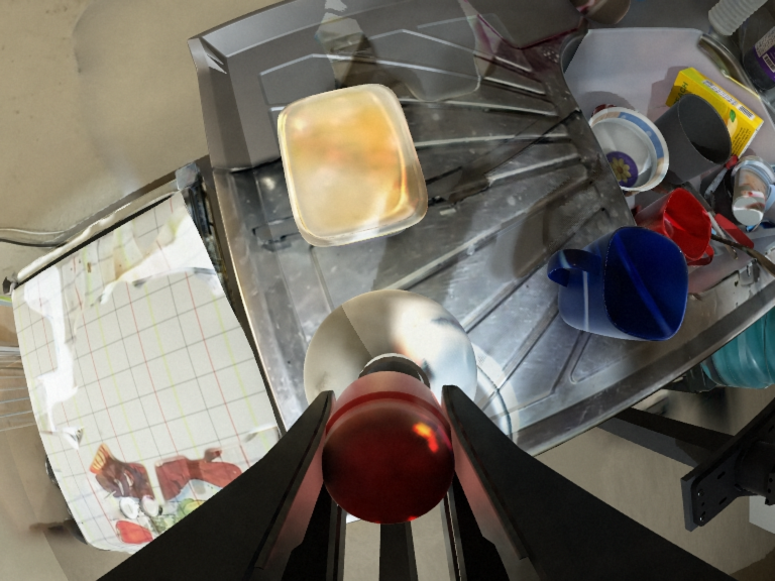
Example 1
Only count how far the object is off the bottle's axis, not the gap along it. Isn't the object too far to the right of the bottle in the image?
No
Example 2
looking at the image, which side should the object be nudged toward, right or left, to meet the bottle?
right
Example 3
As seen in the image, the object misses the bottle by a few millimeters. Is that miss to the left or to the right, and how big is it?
To the left, 1.6 mm
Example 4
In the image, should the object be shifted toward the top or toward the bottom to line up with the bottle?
Toward the top
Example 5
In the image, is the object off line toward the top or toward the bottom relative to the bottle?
Toward the bottom
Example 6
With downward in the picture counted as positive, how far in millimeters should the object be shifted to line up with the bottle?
-5.2 mm
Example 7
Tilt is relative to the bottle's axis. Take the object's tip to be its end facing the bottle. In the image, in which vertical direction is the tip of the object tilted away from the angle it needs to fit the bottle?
Up
